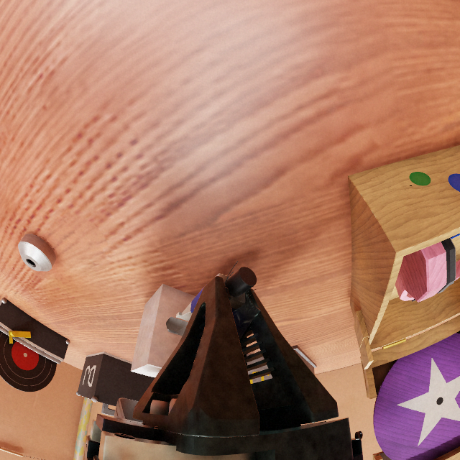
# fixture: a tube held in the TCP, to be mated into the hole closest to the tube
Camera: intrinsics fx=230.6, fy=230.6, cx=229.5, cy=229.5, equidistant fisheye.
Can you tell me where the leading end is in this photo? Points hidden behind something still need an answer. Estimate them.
(190, 320)

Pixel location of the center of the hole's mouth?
(179, 327)

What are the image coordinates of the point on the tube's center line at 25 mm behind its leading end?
(208, 306)

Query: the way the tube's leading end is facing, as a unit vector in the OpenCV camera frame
[-0.56, 0.61, 0.56]

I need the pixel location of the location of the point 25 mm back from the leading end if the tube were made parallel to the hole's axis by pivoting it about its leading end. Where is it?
(209, 307)

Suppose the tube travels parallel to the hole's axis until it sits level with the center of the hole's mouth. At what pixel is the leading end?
(177, 329)

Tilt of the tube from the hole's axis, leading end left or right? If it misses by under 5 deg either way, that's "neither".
neither

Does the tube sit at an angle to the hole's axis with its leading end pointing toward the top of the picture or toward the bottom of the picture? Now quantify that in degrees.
1 deg down

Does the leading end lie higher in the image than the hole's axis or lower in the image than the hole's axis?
lower
